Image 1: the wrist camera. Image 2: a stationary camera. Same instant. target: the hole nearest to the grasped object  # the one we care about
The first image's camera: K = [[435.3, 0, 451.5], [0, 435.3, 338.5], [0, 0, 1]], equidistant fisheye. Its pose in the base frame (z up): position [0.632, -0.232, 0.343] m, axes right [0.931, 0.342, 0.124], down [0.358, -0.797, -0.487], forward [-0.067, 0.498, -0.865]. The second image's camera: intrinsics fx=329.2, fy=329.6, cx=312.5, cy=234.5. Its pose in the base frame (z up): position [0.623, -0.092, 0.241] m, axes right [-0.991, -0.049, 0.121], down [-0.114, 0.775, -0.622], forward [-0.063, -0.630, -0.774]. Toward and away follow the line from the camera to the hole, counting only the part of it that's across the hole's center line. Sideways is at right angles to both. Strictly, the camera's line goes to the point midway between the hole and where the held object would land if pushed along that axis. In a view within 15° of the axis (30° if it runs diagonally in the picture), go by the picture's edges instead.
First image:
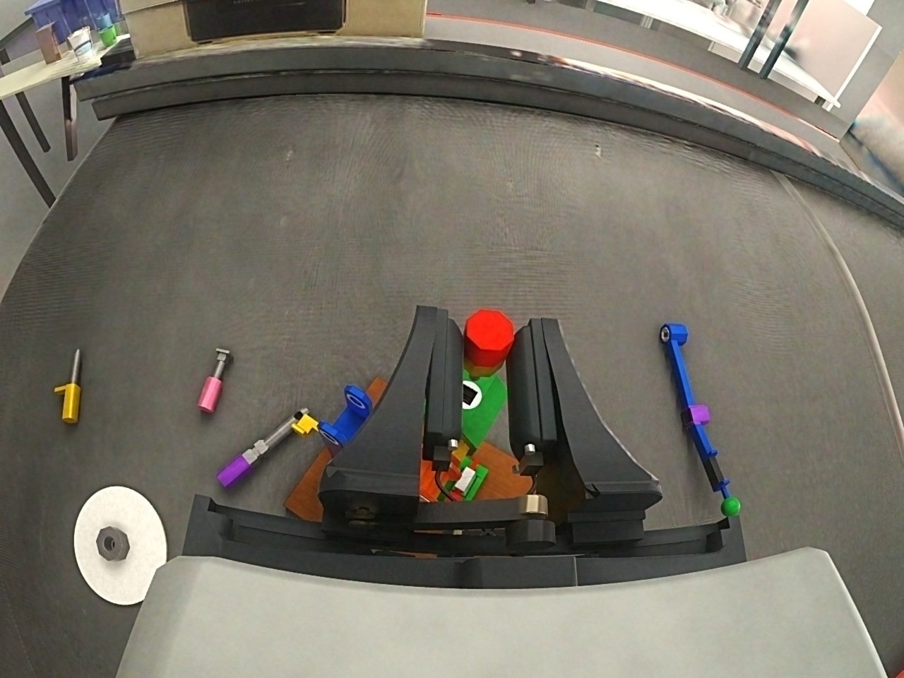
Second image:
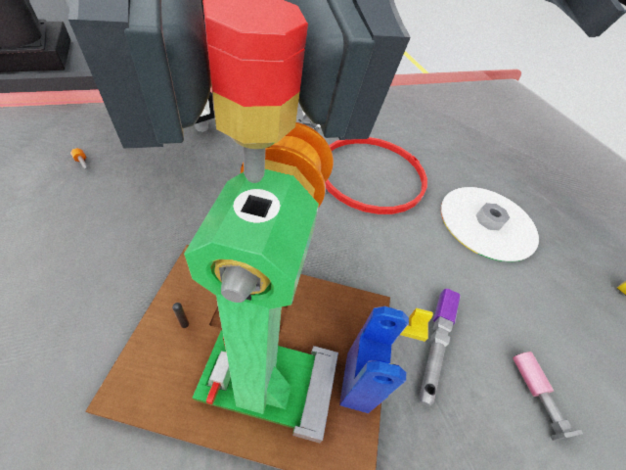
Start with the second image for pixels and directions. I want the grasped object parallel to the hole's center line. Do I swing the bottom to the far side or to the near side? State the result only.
near side
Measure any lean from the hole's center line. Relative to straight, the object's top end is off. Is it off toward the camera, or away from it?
toward
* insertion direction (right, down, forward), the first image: [-0.12, 0.49, 0.86]
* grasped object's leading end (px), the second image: (254, 178)
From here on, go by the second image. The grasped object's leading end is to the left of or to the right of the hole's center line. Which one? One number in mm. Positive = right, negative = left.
-0.6
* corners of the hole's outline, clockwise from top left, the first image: (463, 384), (477, 392), (469, 404), (456, 396)
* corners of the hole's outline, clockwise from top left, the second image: (249, 194), (271, 200), (264, 216), (241, 210)
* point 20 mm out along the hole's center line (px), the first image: (474, 375)
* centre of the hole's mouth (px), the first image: (466, 394)
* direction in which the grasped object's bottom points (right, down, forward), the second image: [-0.15, 0.60, 0.79]
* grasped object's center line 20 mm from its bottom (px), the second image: (254, 106)
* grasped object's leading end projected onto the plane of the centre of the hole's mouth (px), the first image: (469, 389)
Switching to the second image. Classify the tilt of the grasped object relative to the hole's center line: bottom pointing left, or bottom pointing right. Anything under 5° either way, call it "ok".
ok
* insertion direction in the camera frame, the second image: [-0.12, 0.62, 0.77]
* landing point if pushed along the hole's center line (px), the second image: (254, 212)
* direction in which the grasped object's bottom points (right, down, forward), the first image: [-0.11, 0.51, 0.85]
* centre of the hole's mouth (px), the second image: (256, 205)
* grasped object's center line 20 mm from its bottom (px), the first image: (482, 353)
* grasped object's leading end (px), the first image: (473, 377)
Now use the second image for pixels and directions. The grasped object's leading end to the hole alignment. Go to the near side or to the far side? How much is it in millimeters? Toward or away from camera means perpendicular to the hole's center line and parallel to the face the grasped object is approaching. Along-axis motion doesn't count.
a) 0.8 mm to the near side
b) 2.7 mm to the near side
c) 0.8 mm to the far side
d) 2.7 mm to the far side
d
